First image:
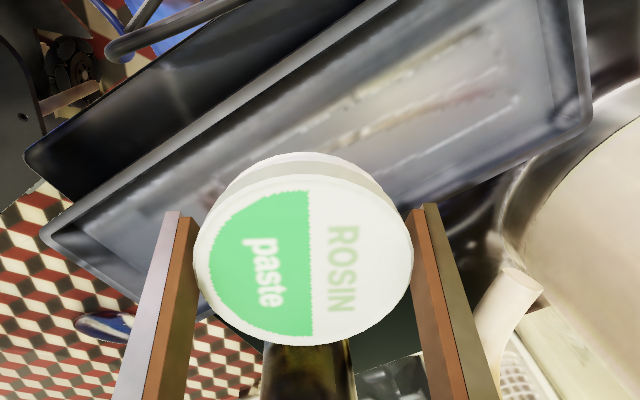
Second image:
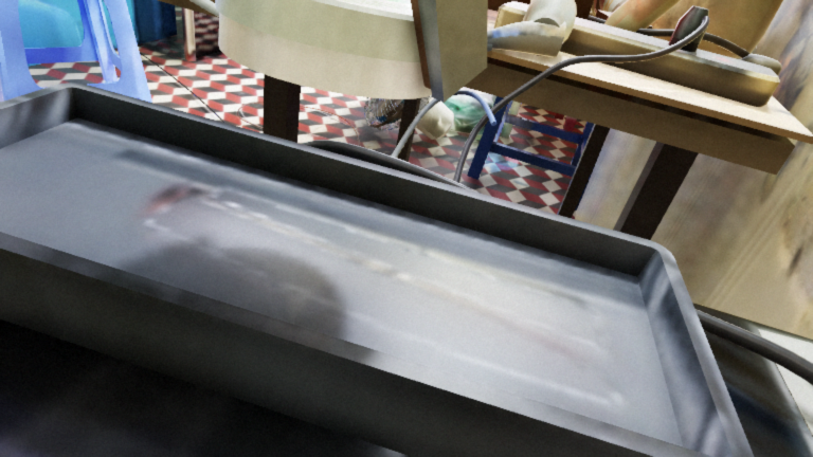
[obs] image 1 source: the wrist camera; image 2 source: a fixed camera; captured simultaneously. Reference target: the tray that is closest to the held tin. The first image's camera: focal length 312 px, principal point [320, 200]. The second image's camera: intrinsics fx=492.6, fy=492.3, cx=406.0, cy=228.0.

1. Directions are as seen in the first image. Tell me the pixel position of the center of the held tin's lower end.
[305, 237]
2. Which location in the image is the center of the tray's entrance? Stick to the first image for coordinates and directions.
[302, 182]
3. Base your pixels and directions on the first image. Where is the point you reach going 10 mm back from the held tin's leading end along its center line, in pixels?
[305, 256]
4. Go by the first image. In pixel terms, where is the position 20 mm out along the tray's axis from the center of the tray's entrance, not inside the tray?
[303, 206]
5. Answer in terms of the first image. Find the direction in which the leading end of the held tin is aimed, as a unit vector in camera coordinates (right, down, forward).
[-0.04, -0.48, 0.88]
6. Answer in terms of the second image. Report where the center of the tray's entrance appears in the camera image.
[301, 217]
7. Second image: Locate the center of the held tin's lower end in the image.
[333, 63]
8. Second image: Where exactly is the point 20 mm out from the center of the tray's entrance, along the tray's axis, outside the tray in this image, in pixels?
[305, 160]
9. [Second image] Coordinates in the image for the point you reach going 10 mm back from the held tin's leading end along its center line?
[339, 24]
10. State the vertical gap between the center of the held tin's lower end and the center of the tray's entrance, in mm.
47.9
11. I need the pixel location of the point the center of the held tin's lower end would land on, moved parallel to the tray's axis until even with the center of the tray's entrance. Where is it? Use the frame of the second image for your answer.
[319, 211]
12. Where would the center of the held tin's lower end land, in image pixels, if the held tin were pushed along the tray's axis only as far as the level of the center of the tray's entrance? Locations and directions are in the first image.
[302, 168]
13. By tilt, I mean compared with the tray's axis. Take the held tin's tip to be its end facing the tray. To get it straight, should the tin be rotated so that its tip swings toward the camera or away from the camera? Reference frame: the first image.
Toward the camera
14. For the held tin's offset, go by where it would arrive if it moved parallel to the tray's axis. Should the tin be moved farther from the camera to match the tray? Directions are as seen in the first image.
Yes
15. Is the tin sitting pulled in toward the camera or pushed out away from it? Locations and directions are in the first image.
Pulled in toward the camera, 7.2 mm.
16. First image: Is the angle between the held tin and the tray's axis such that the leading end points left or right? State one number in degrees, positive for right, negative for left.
1
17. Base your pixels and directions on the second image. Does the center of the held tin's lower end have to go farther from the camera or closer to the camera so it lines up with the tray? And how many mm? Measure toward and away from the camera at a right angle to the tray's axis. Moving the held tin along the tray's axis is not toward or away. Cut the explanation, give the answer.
4.5 mm closer
